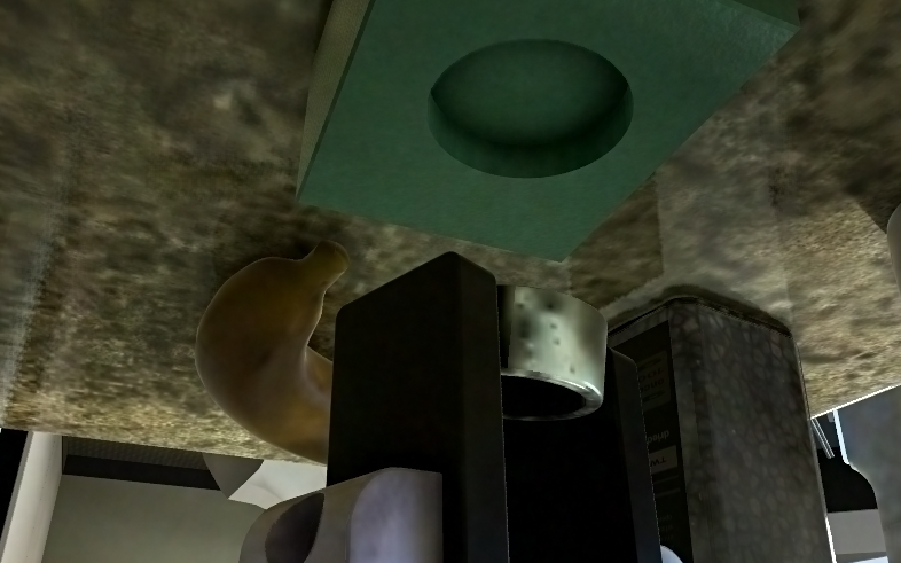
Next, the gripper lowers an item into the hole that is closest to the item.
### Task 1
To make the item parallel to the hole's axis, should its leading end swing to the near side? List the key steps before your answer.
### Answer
Leading end at (518, 319)
10 mm back along its center line: (510, 390)
If it were straight, that would be at (518, 389)
The difference has a component of 2.4 px to the far side
At about 2.78 px/mm, that's 2.4 / 2.78 = 0.9 mm
Its tail end leans asin(0.9 / 10) = 5° that way, so its leading end points to the near side
=> no
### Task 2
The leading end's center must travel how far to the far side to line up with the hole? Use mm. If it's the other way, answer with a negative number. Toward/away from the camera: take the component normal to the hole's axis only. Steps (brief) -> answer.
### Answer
Leading end at (518, 319), hole at (529, 116)
Gap along the axis ≈ 30.5 mm
Pushed straight in, it lands at (515, 136)
Its miss has a component of 19.8 px to the far side
Scale that way ≈ 4.45 px/mm
Offset = 19.8 / 4.45 = 4.4 mm
=> -4.4
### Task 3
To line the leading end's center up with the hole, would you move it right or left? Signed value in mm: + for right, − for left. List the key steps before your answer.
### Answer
Leading end at (518, 319), hole at (529, 116)
Gap along the axis ≈ 30.5 mm
Pushed straight in, it lands at (515, 136)
Its miss has a component of 14.3 px left
Scale that way ≈ 6.79 px/mm
Offset = 14.3 / 6.79 = 2.1 mm
=> 2.1
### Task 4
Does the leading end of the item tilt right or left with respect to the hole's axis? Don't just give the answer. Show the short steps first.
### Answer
Leading end at (518, 319)
10 mm back along its center line: (510, 390)
If it were straight, that would be at (518, 389)
The difference has a component of 8.3 px left
At about 7.73 px/mm, that's 8.3 / 7.73 = 1.1 mm
Its tail end leans asin(1.1 / 10) = 6° that way, so its leading end points right
=> right
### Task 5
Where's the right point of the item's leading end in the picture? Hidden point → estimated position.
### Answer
(607, 326)
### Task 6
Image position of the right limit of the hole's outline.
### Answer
(633, 113)
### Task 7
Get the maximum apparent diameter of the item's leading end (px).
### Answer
179 px
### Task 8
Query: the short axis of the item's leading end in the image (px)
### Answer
64 px
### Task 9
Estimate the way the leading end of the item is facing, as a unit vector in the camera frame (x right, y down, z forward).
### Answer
[0.10, -0.94, 0.33]
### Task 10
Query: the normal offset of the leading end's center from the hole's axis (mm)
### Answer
4.9 mm
